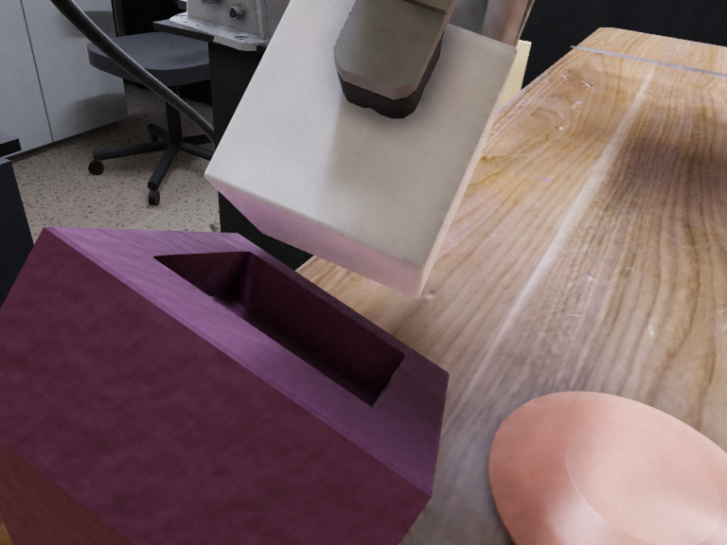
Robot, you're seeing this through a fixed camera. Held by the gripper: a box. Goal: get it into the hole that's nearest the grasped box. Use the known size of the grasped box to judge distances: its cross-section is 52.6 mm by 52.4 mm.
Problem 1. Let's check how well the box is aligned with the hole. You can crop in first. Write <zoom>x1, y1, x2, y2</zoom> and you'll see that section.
<zoom>30, 10, 470, 450</zoom>
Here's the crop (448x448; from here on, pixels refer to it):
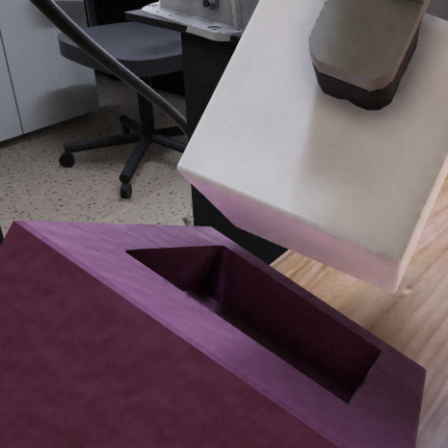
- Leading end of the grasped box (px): (300, 241)
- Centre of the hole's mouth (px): (273, 308)
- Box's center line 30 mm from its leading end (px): (348, 136)
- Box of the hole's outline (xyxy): [122, 245, 382, 406]
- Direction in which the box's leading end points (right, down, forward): [-0.41, 0.91, -0.13]
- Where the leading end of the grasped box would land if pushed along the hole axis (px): (267, 295)
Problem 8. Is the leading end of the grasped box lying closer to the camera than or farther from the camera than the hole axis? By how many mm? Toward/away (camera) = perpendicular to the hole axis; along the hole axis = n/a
Farther, 8 mm
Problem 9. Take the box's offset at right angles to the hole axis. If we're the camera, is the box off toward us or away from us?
away from us
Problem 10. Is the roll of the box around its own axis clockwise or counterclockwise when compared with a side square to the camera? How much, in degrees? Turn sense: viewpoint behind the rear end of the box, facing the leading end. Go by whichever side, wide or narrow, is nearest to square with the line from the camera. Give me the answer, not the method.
Clockwise, 12 degrees
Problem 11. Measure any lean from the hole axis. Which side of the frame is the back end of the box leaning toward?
Left
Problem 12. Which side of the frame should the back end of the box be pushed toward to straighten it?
Right
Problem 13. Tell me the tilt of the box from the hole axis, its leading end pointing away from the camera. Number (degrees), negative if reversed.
-16
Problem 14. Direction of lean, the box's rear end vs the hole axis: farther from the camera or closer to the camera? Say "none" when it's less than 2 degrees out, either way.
Farther
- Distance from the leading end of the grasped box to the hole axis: 8 mm
